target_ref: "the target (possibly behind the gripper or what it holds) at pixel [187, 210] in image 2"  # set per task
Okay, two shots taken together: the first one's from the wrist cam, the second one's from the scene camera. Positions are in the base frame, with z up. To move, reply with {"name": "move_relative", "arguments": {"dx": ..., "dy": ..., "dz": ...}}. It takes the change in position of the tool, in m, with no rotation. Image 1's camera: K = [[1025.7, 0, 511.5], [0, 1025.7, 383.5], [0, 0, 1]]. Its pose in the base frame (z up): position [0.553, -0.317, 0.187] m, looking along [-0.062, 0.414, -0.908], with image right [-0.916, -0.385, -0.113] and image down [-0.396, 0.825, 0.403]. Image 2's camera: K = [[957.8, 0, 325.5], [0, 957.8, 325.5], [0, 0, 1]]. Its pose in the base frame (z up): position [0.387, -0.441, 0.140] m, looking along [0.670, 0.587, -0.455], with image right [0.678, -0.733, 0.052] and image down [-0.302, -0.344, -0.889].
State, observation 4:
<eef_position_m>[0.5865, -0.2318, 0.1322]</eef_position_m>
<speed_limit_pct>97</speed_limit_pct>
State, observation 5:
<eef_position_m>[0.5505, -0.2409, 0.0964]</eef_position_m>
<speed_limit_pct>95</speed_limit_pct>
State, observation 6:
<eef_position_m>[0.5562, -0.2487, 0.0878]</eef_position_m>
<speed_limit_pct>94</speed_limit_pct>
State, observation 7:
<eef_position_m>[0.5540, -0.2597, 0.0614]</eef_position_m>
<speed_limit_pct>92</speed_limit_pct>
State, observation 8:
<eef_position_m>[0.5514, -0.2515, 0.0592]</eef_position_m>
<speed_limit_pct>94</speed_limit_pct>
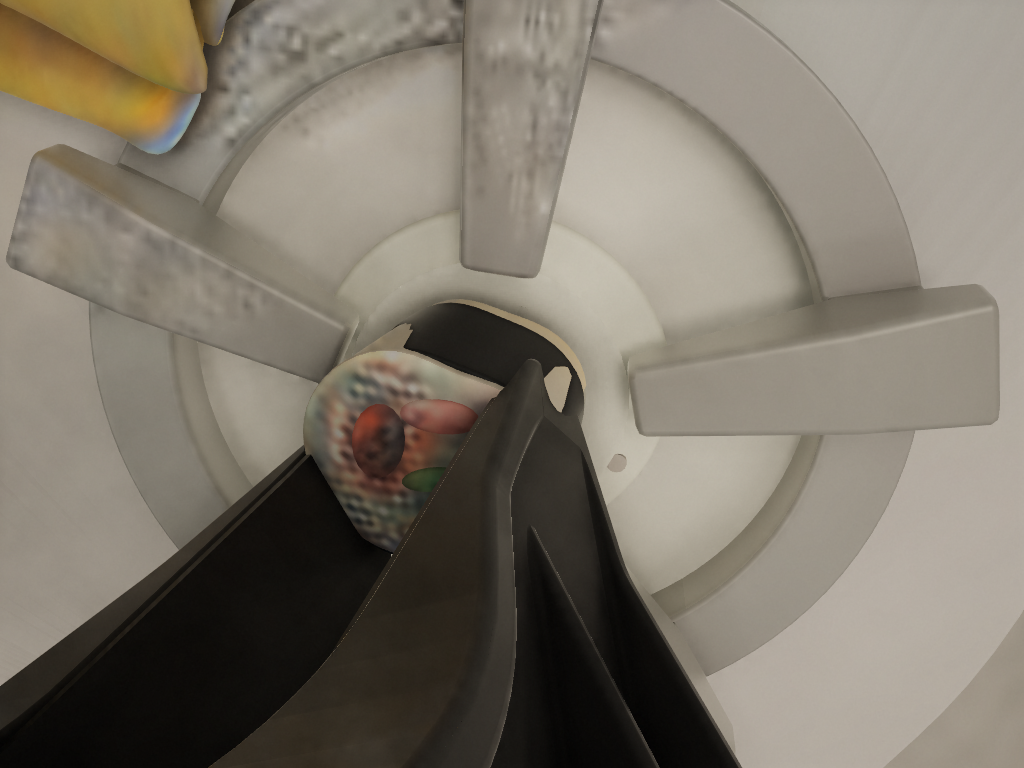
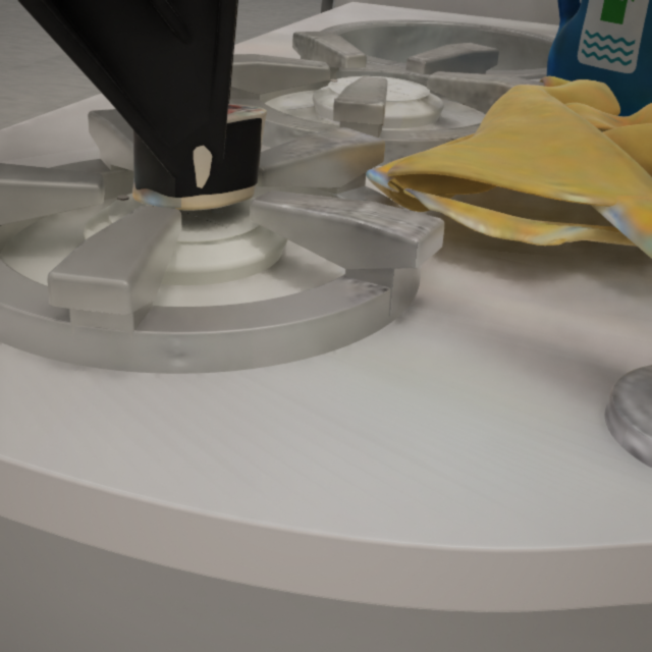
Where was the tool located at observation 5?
[0.5505, -0.2409, 0.0964]
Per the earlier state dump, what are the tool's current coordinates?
[0.5514, -0.2515, 0.0592]
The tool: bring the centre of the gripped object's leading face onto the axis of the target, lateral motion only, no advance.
{"name": "move_relative", "arguments": {"dx": -0.0007, "dy": 0.0020, "dz": 0.0000}}
